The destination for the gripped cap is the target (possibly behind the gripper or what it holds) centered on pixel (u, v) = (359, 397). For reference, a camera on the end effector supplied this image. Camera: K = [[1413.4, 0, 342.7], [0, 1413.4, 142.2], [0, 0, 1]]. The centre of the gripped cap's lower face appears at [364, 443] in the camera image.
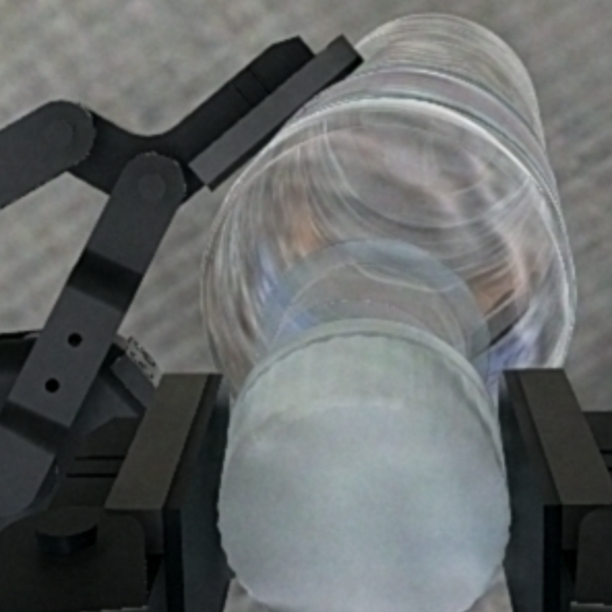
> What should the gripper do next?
Swing the gripped cap's tail end 6° to the left and 7° nearer to the camera, pivoting on its leading end. Move the gripped cap 1.6 mm to the left. Then slide it straight on.
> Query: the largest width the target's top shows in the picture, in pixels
207 px
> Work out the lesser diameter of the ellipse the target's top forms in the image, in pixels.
192 px
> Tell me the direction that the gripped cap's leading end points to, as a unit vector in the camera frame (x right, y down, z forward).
[0.03, -0.32, 0.95]
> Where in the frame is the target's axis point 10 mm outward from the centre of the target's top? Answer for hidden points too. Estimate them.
[352, 428]
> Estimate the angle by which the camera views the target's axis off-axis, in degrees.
21°
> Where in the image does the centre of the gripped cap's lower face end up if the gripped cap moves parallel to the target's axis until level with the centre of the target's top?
[373, 397]
